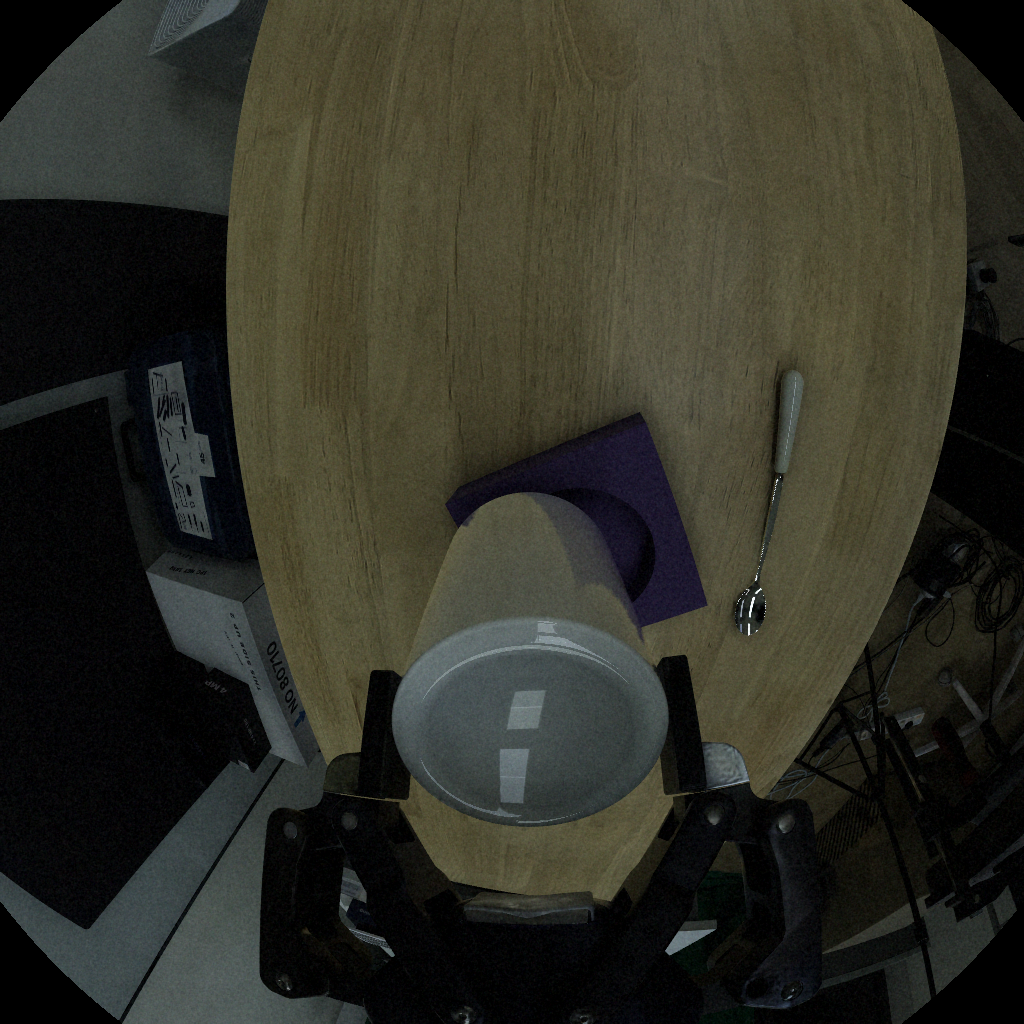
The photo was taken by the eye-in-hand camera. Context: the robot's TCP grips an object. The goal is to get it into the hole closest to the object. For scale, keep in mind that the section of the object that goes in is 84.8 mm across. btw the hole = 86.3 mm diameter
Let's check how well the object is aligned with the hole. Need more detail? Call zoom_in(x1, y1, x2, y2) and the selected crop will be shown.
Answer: zoom_in(290, 380, 900, 990)
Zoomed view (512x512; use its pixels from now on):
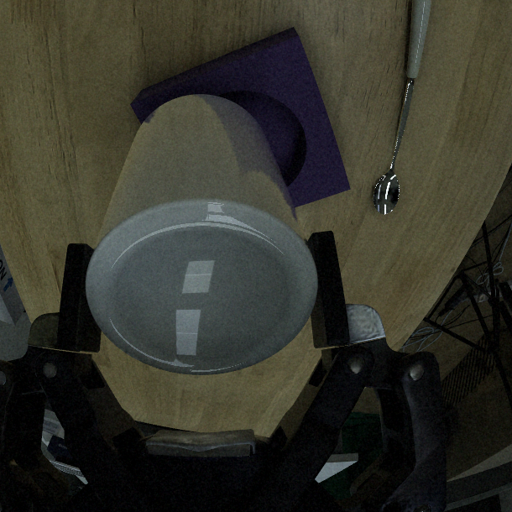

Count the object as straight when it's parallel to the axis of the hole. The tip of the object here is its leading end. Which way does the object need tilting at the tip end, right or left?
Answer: Right

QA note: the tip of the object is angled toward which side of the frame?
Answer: Left

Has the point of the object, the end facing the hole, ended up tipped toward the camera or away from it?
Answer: Away from it

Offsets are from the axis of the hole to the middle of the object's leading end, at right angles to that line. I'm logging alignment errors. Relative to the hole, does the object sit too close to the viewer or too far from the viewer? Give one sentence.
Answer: It sits too close to the viewer.

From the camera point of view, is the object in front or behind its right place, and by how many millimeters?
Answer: In front, 4.2 mm
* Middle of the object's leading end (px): (200, 164)
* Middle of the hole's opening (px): (243, 150)
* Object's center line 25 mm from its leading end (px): (200, 179)
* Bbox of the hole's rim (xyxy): [181, 91, 306, 201]
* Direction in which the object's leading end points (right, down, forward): [0.03, -0.19, 0.98]
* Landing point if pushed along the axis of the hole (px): (206, 139)
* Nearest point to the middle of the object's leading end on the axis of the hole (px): (241, 176)
